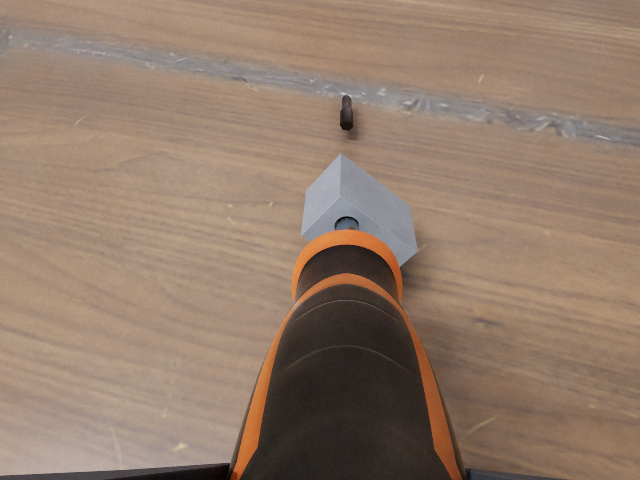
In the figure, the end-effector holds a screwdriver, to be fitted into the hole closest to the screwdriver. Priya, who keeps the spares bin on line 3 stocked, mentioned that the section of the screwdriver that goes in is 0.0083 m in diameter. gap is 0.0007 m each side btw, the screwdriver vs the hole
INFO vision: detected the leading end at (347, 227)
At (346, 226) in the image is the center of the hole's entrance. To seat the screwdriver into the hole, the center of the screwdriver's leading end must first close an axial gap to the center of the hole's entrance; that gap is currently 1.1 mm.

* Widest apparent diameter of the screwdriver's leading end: 21 px
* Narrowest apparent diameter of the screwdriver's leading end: 20 px
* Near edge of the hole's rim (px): (346, 216)
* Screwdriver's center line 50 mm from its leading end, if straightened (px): (347, 318)
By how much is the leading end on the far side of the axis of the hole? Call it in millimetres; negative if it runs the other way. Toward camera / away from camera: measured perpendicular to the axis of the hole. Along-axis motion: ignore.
-0.2
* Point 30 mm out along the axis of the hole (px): (346, 275)
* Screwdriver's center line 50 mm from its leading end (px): (347, 280)
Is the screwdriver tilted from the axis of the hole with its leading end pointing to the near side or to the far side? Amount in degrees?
Far side, 16°
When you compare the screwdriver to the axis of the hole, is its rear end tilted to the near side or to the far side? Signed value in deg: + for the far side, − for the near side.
-16
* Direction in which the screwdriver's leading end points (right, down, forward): [0.05, -0.33, 0.94]
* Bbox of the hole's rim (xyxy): [334, 216, 359, 236]
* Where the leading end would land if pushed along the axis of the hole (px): (347, 226)
